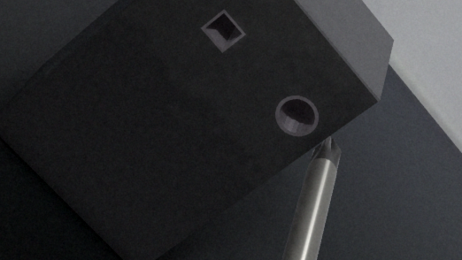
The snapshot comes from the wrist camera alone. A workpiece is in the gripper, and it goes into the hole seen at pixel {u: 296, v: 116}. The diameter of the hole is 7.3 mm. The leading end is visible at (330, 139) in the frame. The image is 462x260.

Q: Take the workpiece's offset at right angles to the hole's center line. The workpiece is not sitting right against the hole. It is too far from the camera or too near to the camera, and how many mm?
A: Too near to the camera, by 3 mm.
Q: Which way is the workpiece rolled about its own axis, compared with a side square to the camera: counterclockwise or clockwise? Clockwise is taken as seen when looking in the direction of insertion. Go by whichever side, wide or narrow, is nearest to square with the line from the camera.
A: clockwise
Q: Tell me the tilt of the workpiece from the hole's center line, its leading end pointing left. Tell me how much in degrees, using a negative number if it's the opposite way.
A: 1.1
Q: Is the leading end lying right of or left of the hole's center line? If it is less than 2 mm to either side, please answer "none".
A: right
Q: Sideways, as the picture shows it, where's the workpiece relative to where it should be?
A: Too far right
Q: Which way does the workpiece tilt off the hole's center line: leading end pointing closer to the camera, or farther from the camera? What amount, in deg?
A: closer, 1.0°
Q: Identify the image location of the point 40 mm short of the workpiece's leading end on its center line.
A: (301, 249)
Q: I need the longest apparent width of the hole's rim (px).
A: 37 px
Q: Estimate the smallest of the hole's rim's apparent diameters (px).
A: 33 px
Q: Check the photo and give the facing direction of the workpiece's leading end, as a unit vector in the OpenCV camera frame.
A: [0.09, -0.54, 0.84]
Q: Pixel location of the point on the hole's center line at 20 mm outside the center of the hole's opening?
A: (280, 159)
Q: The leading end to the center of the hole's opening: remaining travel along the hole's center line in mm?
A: 11 mm
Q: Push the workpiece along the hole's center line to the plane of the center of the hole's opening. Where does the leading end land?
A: (337, 116)
